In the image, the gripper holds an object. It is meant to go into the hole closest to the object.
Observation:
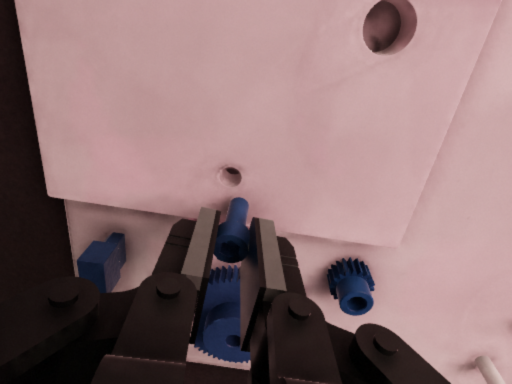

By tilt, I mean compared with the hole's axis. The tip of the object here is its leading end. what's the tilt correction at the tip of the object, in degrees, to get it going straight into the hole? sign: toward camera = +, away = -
-4°
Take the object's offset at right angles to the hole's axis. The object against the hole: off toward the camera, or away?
away
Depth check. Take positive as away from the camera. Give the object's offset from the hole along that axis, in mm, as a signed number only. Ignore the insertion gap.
+9
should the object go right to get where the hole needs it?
no
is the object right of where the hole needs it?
yes
